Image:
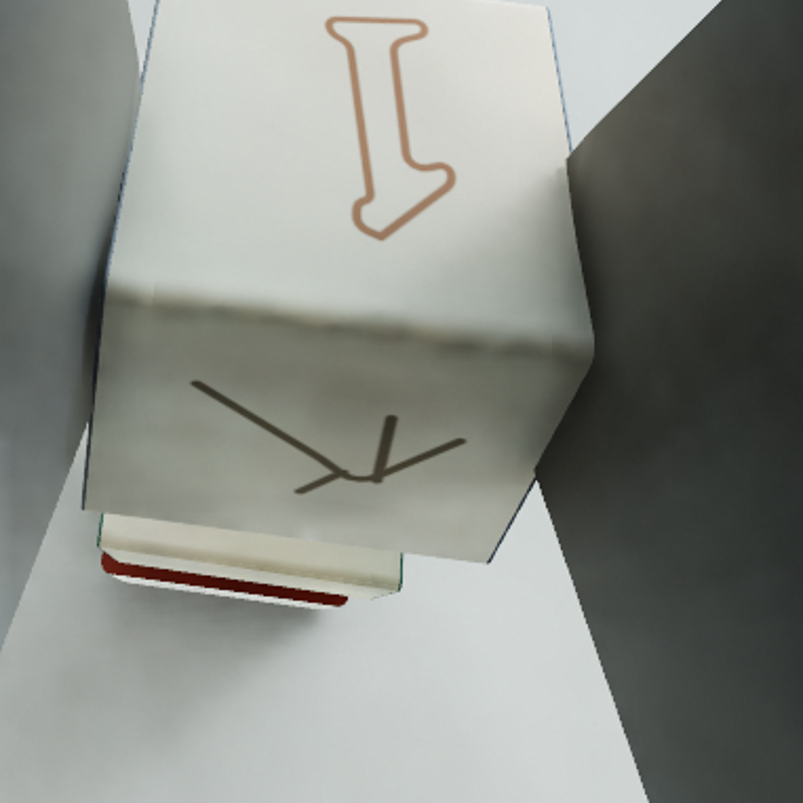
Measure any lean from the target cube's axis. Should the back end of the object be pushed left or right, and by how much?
Left, 5°
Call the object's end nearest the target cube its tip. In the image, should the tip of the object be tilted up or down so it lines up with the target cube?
up
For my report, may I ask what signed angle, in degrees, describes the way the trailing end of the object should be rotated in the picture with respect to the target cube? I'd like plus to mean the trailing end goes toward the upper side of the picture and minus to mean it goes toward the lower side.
-19°
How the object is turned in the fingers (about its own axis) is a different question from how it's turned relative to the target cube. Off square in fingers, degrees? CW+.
-2°
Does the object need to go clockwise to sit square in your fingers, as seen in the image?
Yes
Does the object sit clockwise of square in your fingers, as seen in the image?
No
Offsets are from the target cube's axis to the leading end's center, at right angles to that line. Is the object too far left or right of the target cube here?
right
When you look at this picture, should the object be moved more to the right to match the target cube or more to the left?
left
